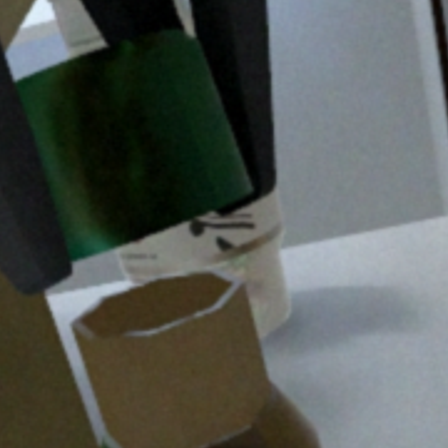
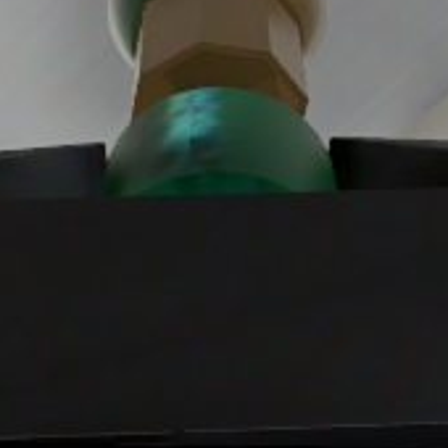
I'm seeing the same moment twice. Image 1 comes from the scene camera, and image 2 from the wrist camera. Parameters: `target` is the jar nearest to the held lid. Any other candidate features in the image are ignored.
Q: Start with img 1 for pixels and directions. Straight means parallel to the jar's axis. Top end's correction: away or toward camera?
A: toward

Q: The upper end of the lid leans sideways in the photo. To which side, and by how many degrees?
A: Left, 4.3°

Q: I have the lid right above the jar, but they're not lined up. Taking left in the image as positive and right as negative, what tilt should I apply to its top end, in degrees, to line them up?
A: -4.3°

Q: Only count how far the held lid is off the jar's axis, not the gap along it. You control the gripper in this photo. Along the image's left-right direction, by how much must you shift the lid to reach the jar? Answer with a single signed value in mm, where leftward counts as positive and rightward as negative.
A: +2 mm

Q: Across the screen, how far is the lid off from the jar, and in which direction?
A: 2 mm to the right

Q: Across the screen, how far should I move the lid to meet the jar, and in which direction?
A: 2 mm to the left

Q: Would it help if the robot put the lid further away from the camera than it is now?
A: Yes

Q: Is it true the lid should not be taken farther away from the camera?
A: No

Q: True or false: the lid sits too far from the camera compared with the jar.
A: False
